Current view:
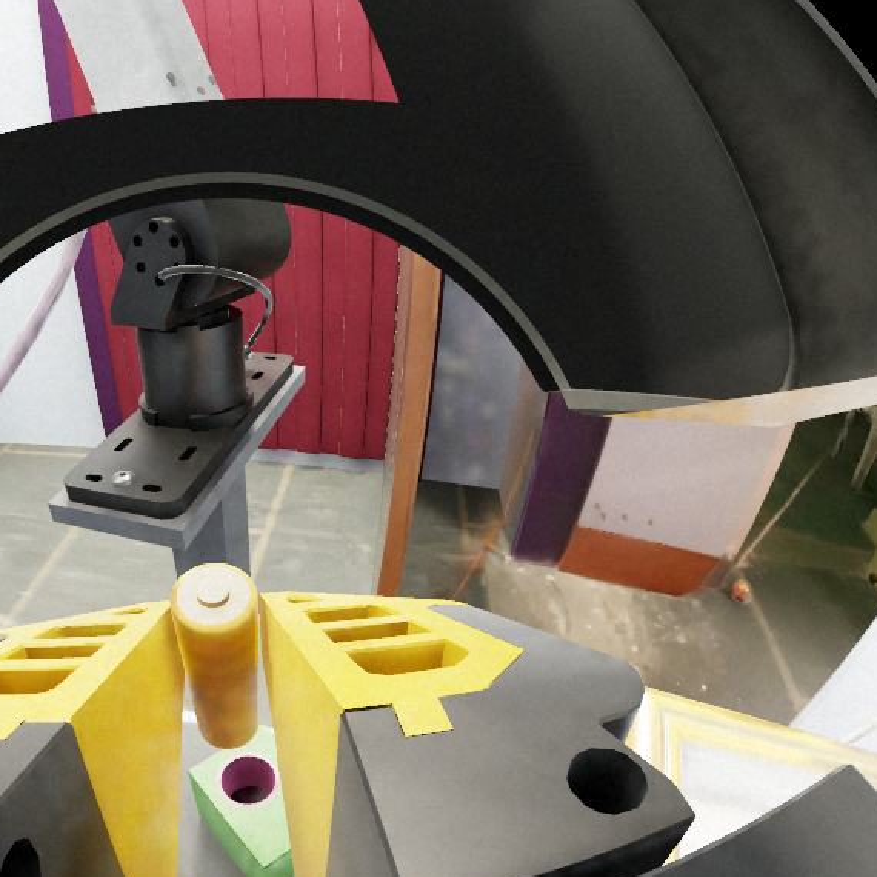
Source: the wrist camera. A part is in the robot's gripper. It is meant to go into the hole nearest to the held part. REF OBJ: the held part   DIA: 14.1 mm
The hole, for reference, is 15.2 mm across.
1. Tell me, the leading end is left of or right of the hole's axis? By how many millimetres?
Left, 3.6 mm
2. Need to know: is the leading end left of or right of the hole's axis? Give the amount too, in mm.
Left, 3.6 mm
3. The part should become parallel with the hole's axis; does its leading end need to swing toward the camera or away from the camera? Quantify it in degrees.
Toward, 7 degrees
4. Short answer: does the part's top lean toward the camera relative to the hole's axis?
Yes
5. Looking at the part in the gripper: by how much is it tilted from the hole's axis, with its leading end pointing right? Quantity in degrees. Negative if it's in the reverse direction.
0
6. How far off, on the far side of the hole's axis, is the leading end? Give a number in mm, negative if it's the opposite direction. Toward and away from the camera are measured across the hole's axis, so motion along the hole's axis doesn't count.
0.3
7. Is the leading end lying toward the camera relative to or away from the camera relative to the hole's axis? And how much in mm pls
Away, 0.3 mm
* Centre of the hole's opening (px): (248,779)
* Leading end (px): (228,722)
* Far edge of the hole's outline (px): (245,756)
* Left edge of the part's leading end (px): (198,725)
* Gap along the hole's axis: 30.5 mm
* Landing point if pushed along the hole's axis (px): (235,779)
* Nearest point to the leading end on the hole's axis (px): (244,722)
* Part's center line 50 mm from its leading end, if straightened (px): (210,561)
